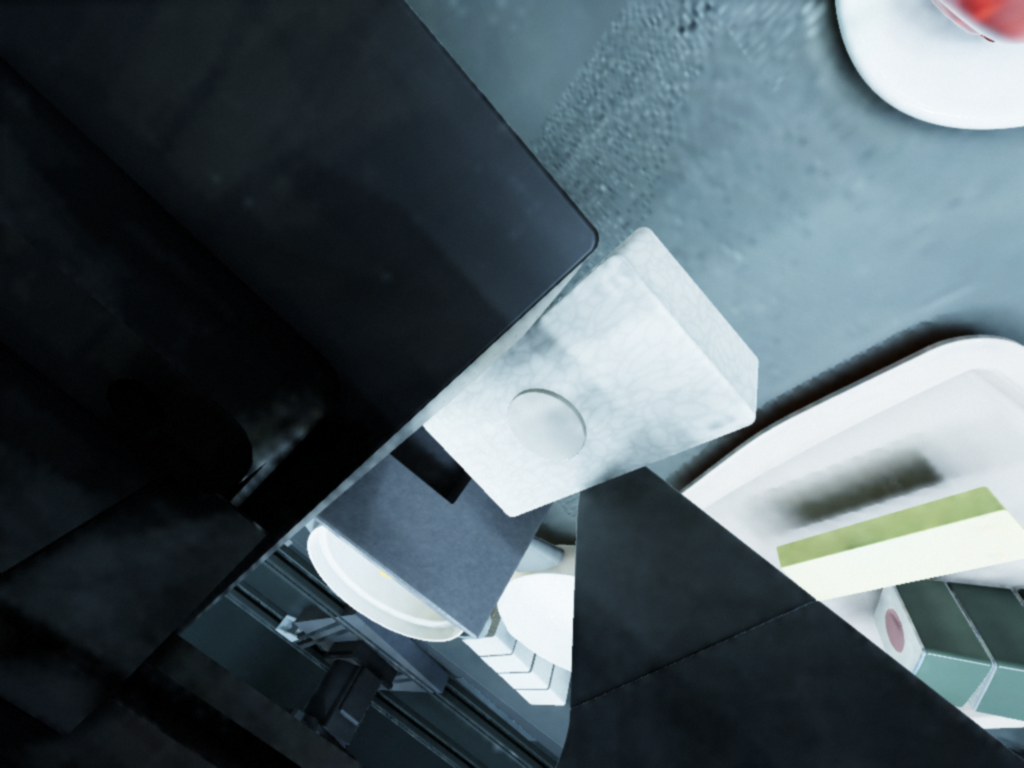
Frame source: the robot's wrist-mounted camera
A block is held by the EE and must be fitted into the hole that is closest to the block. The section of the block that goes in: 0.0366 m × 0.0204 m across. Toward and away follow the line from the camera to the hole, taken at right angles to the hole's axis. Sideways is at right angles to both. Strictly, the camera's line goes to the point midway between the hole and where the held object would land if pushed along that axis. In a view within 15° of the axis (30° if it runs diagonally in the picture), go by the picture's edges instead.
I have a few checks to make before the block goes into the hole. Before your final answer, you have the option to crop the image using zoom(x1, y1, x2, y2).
zoom(240, 178, 830, 768)
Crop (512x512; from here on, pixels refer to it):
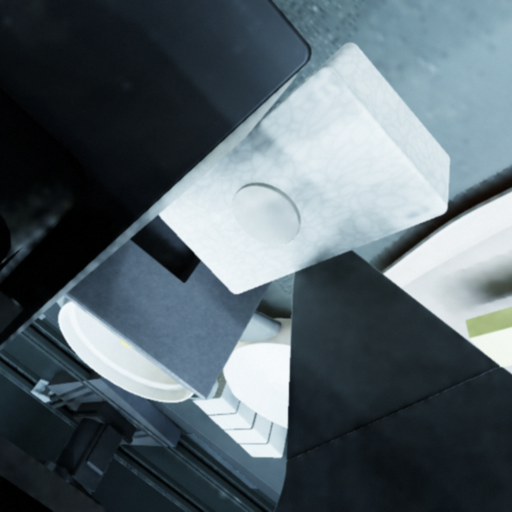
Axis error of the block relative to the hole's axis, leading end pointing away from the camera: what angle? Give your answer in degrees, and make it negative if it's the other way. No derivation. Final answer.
-15
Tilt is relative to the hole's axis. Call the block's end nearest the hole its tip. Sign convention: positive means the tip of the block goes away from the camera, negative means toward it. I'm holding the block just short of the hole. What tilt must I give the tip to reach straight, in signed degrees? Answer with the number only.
15
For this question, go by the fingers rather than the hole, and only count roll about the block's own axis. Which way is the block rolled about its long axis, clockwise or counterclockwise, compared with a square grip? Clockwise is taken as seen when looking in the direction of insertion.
clockwise
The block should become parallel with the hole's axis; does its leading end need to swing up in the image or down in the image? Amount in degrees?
3 degrees up
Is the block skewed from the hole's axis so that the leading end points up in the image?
no
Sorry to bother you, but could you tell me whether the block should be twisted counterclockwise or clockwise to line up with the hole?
Counterclockwise
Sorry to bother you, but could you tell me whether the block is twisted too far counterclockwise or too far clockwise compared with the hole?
Clockwise
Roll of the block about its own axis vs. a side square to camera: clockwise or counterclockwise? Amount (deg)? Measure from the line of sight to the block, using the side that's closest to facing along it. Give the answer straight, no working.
15 degrees counterclockwise
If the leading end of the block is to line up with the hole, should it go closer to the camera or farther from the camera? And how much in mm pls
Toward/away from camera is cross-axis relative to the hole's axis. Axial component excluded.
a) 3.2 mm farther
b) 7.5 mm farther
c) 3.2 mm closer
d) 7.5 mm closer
c
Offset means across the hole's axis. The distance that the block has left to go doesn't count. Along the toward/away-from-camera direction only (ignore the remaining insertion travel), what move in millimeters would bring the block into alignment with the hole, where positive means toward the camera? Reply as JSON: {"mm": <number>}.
{"mm": 3.2}
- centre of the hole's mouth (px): (165, 234)
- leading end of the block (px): (212, 235)
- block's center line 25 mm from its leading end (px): (257, 206)
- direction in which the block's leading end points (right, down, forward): [-0.58, 0.45, 0.68]
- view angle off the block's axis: 38 degrees
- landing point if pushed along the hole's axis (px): (182, 249)
